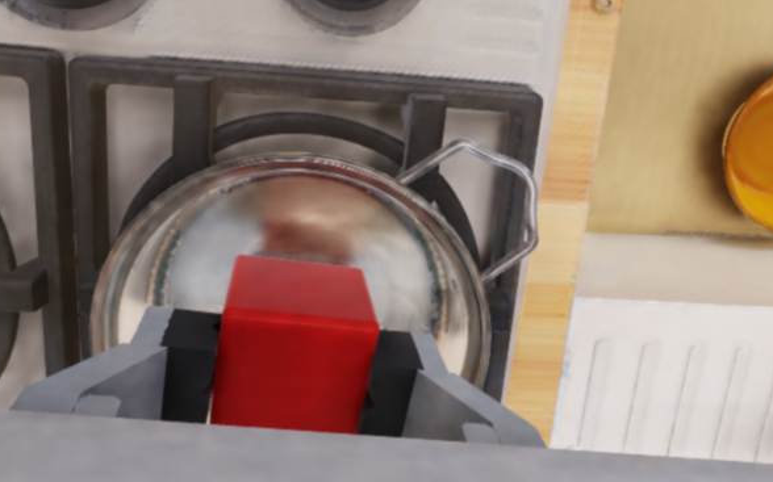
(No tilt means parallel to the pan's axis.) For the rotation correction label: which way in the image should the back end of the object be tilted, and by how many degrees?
Left, 5°
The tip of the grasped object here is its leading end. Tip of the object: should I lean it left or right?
Right.
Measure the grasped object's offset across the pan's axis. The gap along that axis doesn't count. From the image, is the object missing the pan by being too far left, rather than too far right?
Yes
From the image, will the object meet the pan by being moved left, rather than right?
No
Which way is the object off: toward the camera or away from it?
Toward the camera, 11 mm.
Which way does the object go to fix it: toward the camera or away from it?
Away from the camera, 11 mm.
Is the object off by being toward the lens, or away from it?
Toward the lens, 11 mm.
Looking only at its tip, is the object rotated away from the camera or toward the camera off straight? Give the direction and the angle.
Toward the camera, 3°
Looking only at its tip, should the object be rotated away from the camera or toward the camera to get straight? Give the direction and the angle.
Away from the camera, 3°
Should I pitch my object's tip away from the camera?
Yes.
